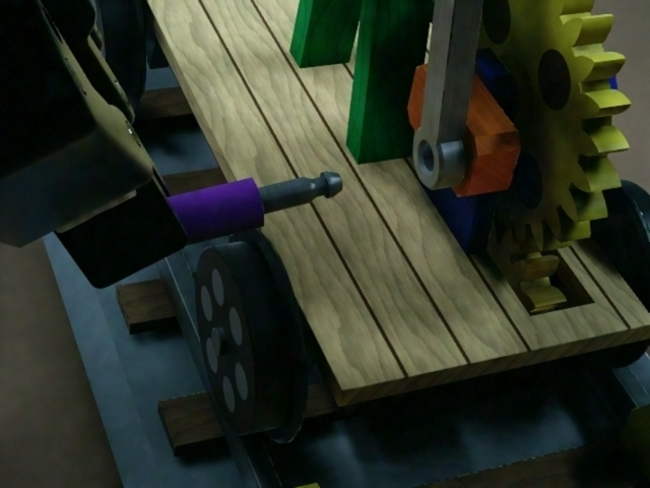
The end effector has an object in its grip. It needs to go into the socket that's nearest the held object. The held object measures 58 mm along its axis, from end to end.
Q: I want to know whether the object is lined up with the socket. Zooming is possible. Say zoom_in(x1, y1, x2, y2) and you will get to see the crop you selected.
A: zoom_in(220, 10, 500, 290)
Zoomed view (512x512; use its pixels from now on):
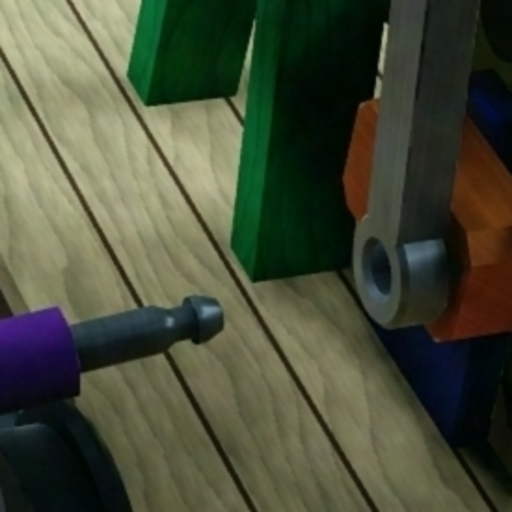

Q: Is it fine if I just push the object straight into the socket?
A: No. Swing the object's back end 4.0° up in the image and 3.7° towards the camera, pivoting on its leading end. Shift the object 2.2 mm up in the image and 2.2 mm towards the camera. Then slide it straight in.
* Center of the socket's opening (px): x=376, y=270
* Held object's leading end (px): x=218, y=314
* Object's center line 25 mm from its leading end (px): x=24, y=361
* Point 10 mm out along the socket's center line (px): x=303, y=282
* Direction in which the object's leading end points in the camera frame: [0.93, -0.24, 0.27]
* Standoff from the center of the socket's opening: 20.9 mm
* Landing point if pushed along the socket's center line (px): x=372, y=288
